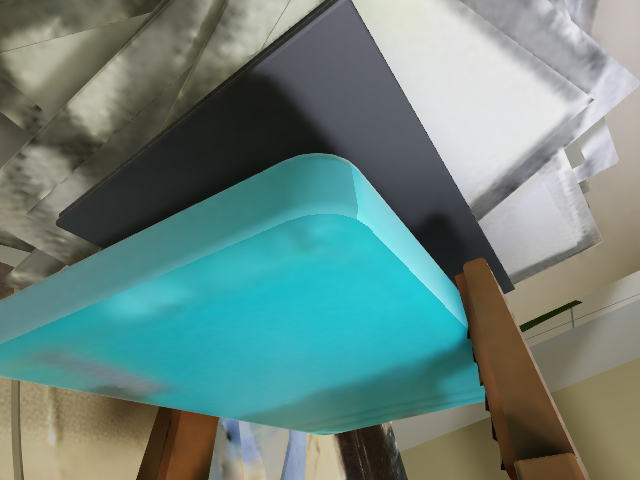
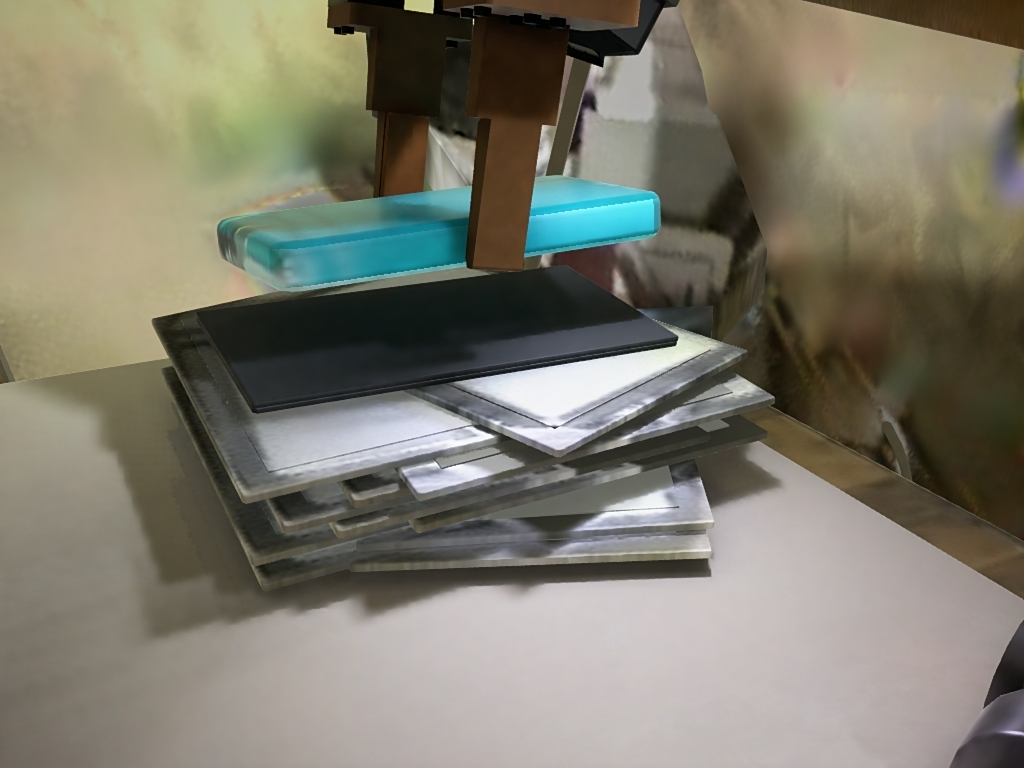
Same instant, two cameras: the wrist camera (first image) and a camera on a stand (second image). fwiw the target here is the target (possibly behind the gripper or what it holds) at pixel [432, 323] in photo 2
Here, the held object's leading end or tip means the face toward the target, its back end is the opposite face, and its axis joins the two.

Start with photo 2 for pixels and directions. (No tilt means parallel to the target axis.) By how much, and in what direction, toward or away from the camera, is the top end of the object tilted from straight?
8° away from the camera

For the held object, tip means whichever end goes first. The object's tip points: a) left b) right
b

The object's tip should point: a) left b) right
a

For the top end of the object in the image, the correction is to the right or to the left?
right

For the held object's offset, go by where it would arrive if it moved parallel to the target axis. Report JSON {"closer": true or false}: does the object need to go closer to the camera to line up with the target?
{"closer": true}

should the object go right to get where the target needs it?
no

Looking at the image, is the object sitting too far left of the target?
No
